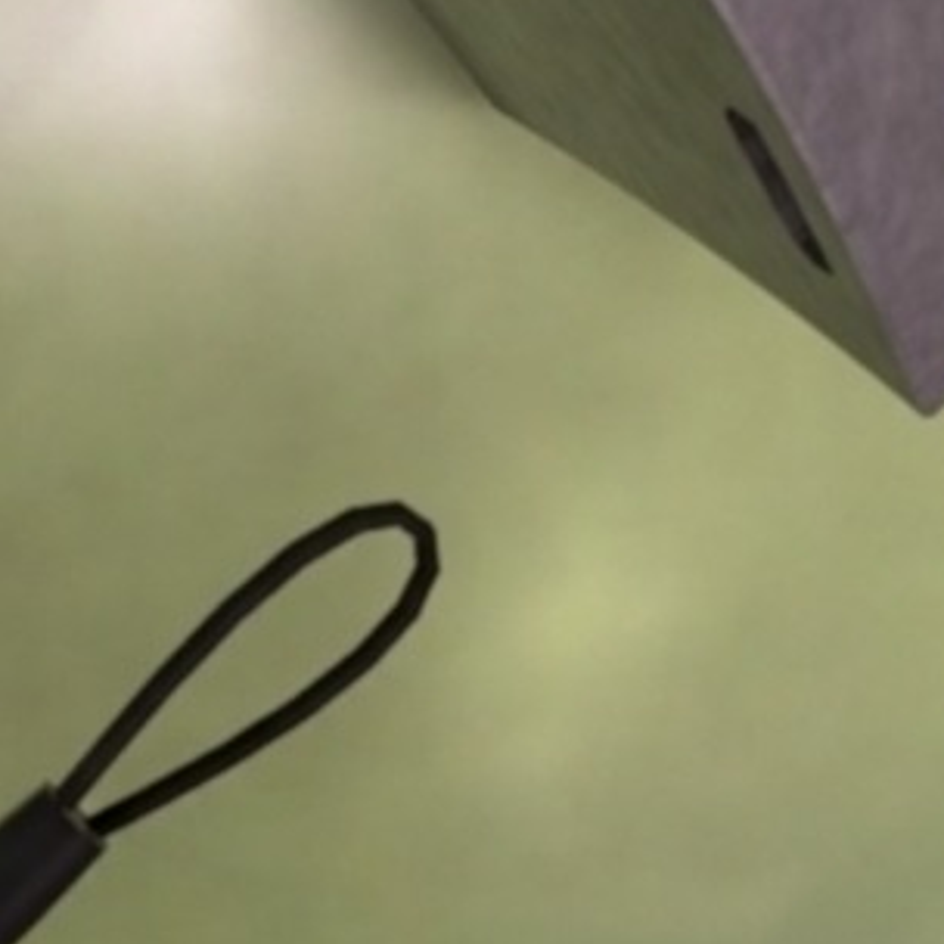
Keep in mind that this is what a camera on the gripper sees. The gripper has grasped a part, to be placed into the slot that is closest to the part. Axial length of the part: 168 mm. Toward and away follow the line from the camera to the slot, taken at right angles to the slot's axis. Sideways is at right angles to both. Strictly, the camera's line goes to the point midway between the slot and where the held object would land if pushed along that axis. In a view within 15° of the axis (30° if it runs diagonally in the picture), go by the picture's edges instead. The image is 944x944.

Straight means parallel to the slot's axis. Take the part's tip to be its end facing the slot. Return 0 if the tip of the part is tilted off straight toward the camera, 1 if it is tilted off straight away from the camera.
1
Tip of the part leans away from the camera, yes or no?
Yes
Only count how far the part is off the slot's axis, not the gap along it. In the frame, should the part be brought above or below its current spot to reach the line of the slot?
Above
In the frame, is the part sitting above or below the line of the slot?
Below
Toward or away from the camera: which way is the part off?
Toward the camera
